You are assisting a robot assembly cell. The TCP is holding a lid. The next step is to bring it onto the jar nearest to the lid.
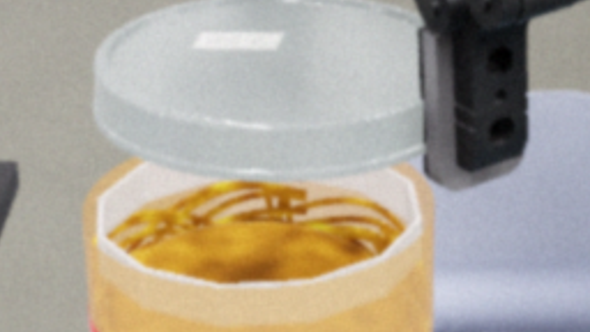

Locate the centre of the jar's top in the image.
(256, 207)
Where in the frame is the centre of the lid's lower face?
(277, 106)
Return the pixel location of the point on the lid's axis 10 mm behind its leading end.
(277, 65)
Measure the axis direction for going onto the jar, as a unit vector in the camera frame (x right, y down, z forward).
[0.07, 0.87, 0.48]
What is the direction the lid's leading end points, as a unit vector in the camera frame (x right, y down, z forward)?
[0.04, 0.89, 0.46]
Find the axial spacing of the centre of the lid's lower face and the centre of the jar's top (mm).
25
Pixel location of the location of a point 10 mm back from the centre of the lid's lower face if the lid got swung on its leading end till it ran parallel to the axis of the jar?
(276, 66)
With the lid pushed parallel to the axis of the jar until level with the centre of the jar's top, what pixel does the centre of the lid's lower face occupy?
(279, 203)
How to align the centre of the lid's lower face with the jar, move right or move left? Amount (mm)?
5 mm left
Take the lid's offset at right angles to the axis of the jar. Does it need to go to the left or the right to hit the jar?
left
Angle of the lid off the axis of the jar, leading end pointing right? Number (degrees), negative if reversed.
-1
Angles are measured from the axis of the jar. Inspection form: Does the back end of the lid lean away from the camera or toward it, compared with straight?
The back end leans 2° away from the camera.
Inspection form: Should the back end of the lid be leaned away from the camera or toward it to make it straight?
The back end should be leaned 2° toward the camera.
